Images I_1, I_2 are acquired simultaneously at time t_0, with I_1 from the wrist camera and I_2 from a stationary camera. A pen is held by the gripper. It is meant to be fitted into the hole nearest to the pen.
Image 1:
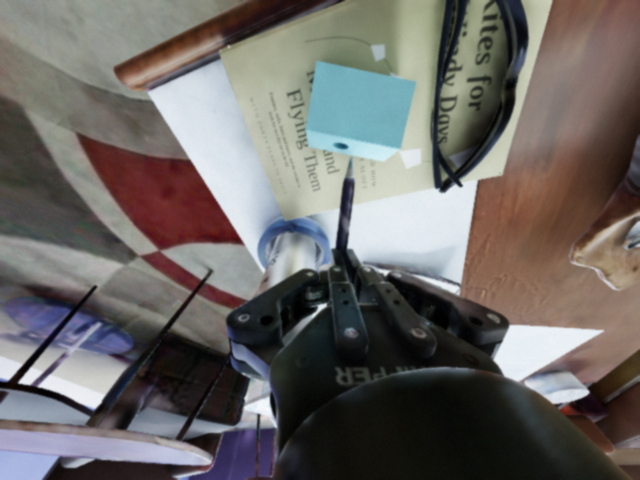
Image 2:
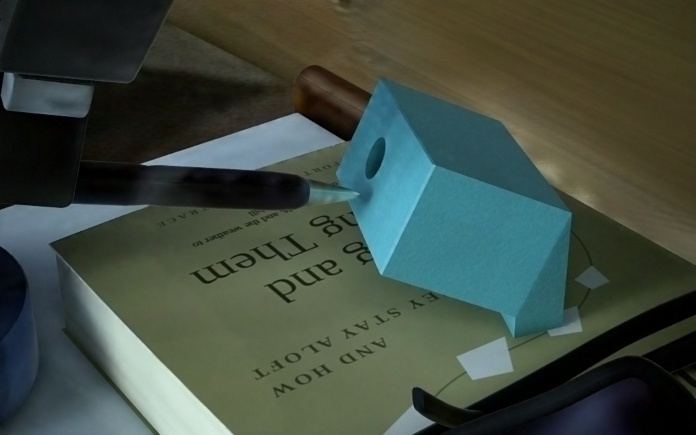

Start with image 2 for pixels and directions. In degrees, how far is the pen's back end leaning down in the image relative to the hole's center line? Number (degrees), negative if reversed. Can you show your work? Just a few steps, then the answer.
Leading end at (361, 195)
50 mm back along its center line: (167, 186)
If it were straight, that would be at (176, 133)
The difference has a component of 52.8 px down in the image
At about 4.14 px/mm, that's 52.8 / 4.14 = 12.8 mm
Its back end leans asin(12.8 / 50) = 15° that way, so its leading end points up in the image
Answer: 15
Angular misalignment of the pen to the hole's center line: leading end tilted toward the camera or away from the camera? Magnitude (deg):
away, 3°
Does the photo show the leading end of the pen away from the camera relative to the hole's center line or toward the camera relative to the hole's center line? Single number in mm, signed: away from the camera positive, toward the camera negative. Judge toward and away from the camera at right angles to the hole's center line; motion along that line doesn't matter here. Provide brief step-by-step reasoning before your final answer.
Image 2: leading end at (361, 195), hole at (375, 158)
Image 1: leading end at (351, 156), hole at (340, 146)
Let g be the gap along the axis, d the offset away from image 2's camera, and s the offset downward in image 2
s ≈ 10.2 mm
In image 2 it looks 0.4 mm out along the axis: 0.94 g + 0.34 d - 0.01 s = 0.4
In image 1 it looks 9.6 mm across the axis (right is positive): -0.96 d + 0.28 s = 9.6
Solving: g = 3.1 mm, d = -7.0 mm
Answer: -7.0
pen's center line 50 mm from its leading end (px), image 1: (344, 222)
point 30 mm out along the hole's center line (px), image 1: (332, 190)
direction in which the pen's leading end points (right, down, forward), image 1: [0.06, -0.93, -0.37]
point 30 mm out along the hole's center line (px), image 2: (269, 121)
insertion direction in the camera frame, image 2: [0.90, 0.29, 0.33]
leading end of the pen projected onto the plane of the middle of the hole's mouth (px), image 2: (371, 198)
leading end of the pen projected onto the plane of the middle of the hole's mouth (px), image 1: (352, 152)
